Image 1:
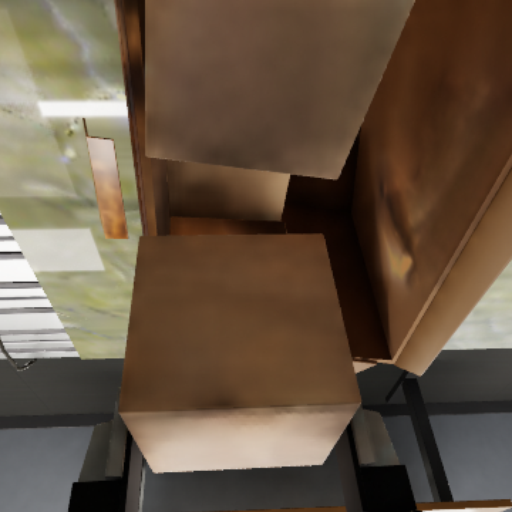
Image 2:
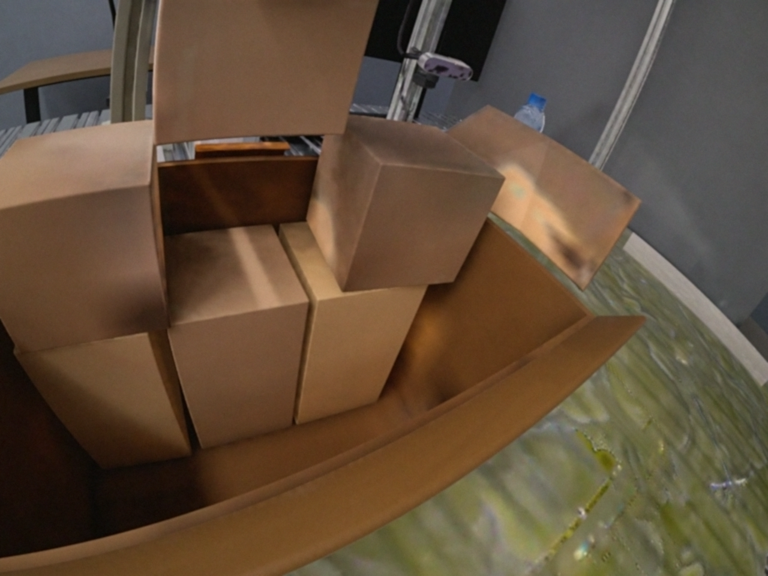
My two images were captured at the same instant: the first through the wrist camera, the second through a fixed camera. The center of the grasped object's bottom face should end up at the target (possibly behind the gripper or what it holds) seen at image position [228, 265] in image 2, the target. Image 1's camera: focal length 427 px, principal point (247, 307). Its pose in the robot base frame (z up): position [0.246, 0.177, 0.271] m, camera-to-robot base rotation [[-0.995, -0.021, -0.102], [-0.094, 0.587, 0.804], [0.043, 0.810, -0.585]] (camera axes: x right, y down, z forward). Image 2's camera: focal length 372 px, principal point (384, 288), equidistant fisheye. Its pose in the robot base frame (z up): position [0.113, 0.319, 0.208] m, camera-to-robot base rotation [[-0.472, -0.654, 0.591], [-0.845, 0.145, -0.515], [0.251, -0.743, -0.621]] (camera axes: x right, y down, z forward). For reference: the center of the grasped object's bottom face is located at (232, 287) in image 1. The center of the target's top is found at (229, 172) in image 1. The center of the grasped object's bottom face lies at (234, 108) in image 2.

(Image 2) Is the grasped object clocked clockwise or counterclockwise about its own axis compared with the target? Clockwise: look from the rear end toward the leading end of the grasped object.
counterclockwise

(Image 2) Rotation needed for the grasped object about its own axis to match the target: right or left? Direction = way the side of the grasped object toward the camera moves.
left

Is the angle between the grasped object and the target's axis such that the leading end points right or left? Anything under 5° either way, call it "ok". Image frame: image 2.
ok

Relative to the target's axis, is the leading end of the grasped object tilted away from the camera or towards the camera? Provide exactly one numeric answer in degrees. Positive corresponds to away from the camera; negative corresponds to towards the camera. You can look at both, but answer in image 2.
+1
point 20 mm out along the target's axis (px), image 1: (230, 202)
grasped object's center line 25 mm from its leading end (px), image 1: (235, 347)
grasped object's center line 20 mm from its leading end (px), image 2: (241, 49)
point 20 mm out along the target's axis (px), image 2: (228, 224)
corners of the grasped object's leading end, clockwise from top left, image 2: (152, 93), (284, 88), (345, 136), (154, 147)
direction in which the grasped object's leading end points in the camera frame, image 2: [-0.25, 0.73, 0.64]
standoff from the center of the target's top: 65.9 mm
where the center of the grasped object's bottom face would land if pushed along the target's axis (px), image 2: (227, 265)
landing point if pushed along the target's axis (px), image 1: (229, 173)

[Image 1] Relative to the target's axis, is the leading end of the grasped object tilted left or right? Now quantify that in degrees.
1° left
